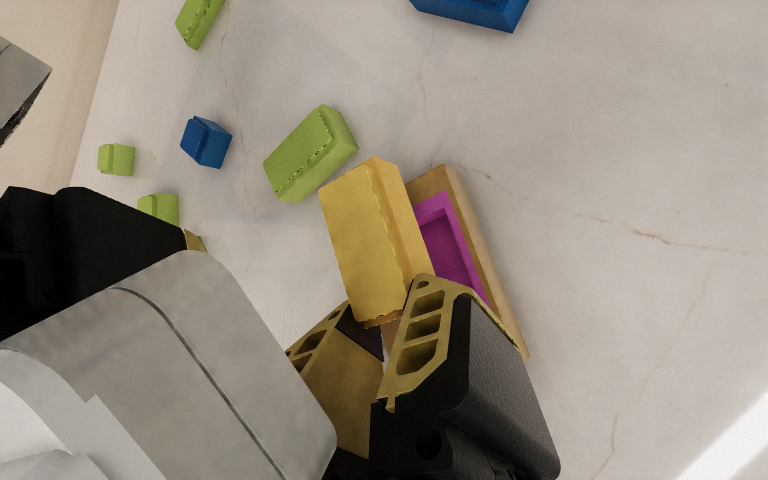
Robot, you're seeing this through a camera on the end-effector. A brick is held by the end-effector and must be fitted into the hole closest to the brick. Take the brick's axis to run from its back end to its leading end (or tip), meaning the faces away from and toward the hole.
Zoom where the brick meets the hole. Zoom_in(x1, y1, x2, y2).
zoom_in(210, 110, 560, 460)
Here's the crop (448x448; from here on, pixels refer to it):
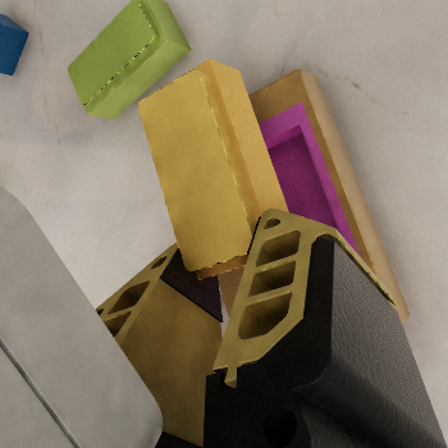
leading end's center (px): [230, 172]
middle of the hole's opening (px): [289, 218]
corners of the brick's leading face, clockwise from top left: [171, 109], [239, 70], [301, 247], [221, 273]
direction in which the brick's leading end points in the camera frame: [0.52, 0.04, 0.86]
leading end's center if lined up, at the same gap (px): [250, 224]
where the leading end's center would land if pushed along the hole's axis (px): [271, 174]
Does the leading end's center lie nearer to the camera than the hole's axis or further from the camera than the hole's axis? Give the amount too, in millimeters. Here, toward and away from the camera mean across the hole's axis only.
7 mm further
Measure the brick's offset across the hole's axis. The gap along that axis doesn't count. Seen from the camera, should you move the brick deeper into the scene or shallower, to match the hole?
Shallower
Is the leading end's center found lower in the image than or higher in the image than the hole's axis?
higher
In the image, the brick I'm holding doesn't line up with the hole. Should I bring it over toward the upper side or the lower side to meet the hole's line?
lower
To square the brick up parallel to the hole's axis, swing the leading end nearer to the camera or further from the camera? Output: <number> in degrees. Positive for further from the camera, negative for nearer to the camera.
-1
